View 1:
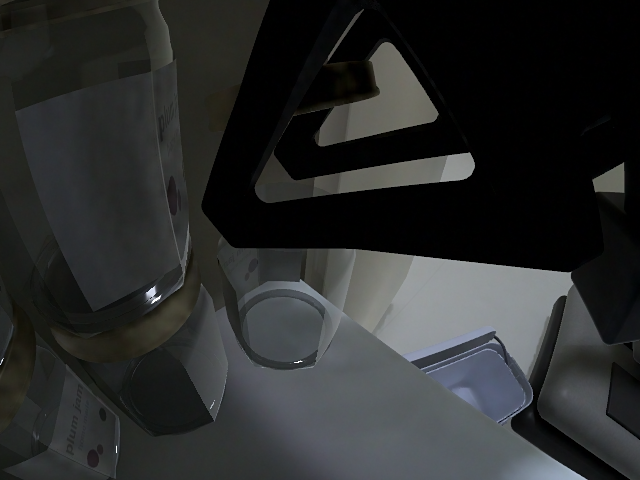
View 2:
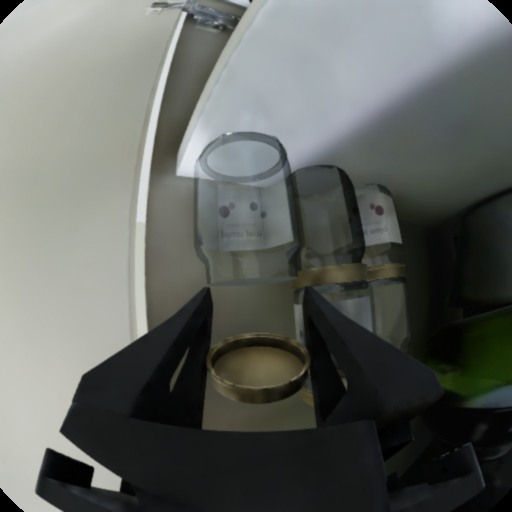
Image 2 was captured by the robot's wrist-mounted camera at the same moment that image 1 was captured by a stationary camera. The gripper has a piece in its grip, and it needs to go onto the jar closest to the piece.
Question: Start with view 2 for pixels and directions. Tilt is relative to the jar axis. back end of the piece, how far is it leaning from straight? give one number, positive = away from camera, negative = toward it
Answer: +18.7°
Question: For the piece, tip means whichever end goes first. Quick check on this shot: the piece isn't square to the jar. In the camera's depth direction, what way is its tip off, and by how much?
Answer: Toward the camera, 18.7°
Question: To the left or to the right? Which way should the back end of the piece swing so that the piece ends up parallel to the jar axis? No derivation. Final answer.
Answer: right
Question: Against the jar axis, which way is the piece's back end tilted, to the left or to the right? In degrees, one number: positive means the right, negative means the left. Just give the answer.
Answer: -3.3
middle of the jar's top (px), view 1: x=288, y=211
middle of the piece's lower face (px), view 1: x=293, y=108
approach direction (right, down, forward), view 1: [-0.10, 0.79, 0.61]
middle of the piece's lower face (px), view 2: x=258, y=355
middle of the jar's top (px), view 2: x=252, y=282
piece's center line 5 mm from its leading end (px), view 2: x=258, y=364
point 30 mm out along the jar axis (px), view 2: x=257, y=347
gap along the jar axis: 34 mm
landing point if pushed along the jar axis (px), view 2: x=252, y=282
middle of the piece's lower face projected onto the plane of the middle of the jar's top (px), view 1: x=287, y=210
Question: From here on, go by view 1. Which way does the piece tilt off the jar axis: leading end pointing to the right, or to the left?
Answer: right
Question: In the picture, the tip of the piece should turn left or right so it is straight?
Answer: left
